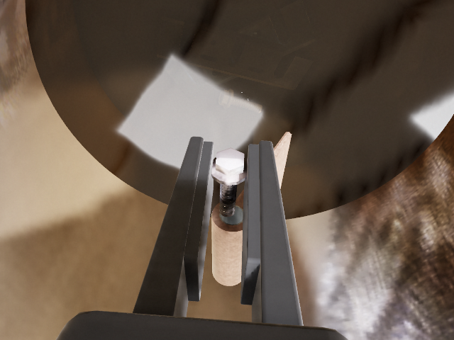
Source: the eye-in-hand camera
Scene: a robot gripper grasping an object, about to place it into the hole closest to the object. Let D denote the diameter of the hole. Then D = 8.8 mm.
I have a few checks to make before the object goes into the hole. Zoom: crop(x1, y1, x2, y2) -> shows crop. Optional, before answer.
crop(170, 150, 270, 250)
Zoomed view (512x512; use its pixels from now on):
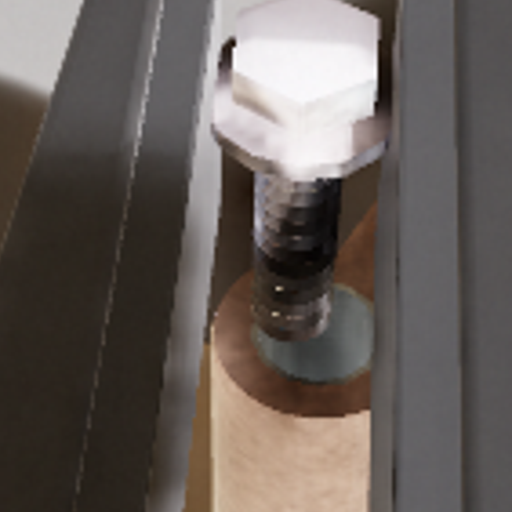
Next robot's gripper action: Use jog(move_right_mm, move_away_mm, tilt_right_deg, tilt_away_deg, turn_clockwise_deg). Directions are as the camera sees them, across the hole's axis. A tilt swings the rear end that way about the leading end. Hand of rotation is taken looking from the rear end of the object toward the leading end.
jog(2.0, 0.5, -1, 3, 0)
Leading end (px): (291, 316)
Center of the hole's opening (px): (318, 331)
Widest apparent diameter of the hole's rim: 120 px
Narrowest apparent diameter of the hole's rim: 94 px
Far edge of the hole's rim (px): (320, 284)
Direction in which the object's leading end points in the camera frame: [-0.03, 0.68, 0.73]
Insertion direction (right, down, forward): [-0.03, 0.71, 0.70]
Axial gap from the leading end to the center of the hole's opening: 2 mm
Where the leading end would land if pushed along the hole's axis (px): (290, 335)
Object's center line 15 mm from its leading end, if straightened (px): (297, 172)
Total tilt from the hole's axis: 3°
